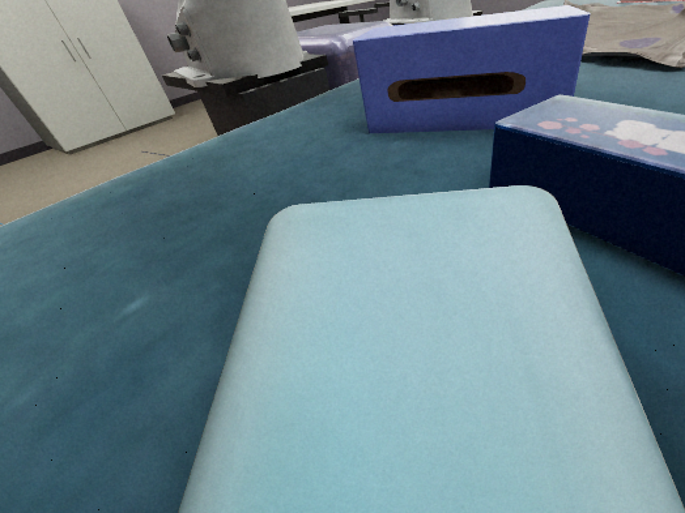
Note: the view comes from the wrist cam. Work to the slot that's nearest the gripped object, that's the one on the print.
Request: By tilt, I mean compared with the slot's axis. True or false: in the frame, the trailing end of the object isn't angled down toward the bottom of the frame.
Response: False

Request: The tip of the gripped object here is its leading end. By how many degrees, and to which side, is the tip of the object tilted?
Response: 11° to the left

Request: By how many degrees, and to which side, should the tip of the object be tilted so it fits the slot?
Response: 11° to the right

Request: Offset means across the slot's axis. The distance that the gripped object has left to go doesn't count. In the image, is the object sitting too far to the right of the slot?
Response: No

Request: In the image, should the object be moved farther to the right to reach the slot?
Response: Yes

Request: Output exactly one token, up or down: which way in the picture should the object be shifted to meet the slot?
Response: down

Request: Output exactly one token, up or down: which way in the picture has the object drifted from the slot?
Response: up
